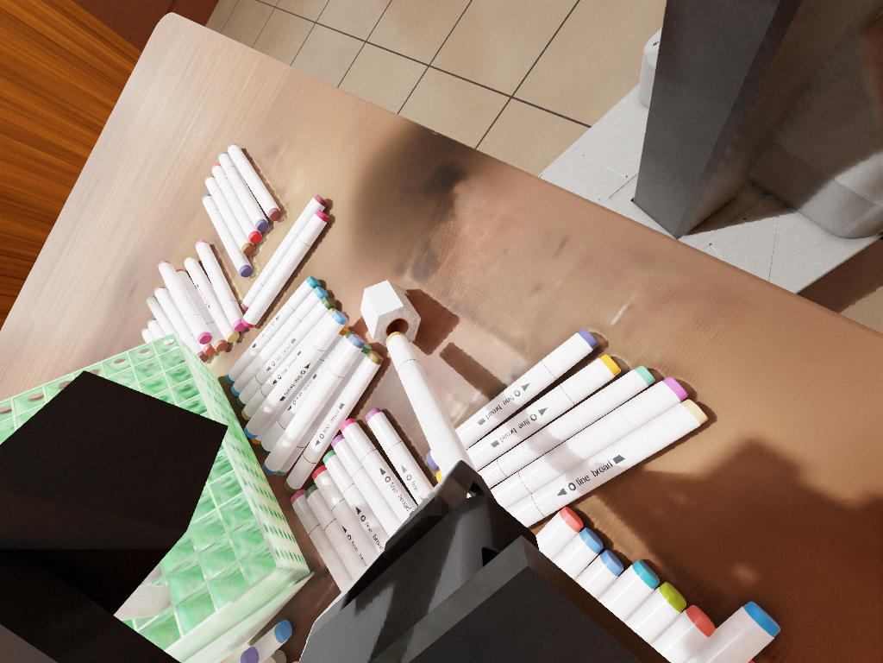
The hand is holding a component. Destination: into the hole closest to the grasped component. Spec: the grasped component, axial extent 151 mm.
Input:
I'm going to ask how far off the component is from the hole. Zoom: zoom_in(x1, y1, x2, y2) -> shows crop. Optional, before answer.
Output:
zoom_in(340, 300, 440, 400)
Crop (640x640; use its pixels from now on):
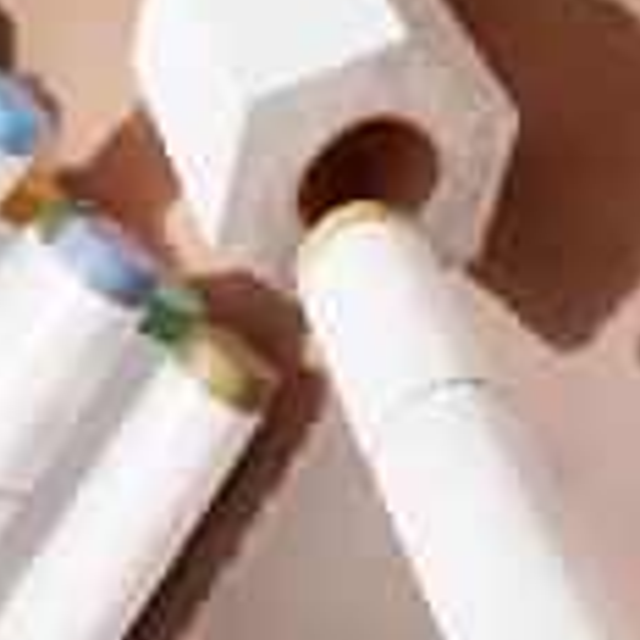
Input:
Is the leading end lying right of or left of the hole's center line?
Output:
left
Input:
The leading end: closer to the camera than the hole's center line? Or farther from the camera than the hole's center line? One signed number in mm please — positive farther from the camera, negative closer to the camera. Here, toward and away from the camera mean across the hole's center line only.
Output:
3.6
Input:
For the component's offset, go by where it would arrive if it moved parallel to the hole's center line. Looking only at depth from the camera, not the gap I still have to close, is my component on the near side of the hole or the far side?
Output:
It's on the far side.
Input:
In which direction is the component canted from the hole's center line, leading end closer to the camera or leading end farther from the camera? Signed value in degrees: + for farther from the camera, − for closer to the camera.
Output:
-0.2
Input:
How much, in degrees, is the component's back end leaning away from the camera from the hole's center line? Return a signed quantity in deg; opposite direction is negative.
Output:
0.2
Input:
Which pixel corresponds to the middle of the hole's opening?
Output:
[368, 183]
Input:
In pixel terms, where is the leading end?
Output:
[350, 248]
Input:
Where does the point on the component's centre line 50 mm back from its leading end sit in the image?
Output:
[484, 527]
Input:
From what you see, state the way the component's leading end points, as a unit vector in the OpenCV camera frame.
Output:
[-0.37, -0.54, 0.75]
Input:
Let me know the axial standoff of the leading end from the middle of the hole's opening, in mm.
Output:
5.0 mm
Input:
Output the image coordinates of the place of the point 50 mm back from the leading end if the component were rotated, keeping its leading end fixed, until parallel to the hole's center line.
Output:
[489, 522]
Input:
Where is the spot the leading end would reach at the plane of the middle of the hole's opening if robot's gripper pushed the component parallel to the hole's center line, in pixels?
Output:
[339, 225]
